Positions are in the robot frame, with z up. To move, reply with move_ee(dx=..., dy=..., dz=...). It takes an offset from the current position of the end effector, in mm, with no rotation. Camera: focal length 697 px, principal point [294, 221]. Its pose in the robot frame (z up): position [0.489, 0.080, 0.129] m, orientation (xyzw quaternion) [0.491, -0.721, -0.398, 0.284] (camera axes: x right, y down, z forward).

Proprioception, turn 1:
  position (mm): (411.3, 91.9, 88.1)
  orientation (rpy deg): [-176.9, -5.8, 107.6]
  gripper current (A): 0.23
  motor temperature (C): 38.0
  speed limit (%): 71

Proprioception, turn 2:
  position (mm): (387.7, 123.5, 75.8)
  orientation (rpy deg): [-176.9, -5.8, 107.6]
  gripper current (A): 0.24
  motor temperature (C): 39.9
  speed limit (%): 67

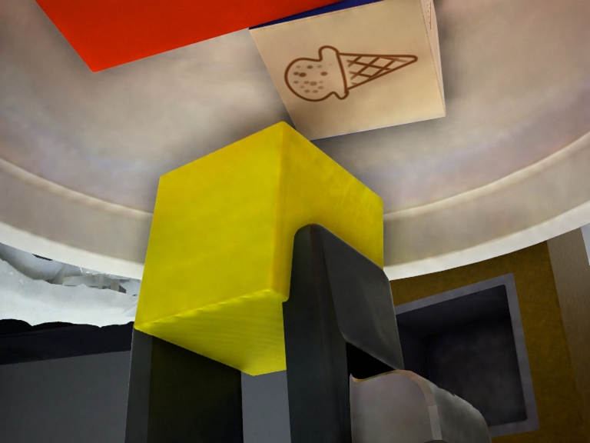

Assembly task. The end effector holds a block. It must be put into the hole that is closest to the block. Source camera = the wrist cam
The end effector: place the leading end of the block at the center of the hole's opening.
move_ee(dx=-47.2, dy=-17.0, dz=1.5)
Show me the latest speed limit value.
67%
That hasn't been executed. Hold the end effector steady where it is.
move_ee(dx=0.0, dy=0.0, dz=0.0)
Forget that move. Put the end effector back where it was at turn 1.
move_ee(dx=23.6, dy=-31.6, dz=12.3)
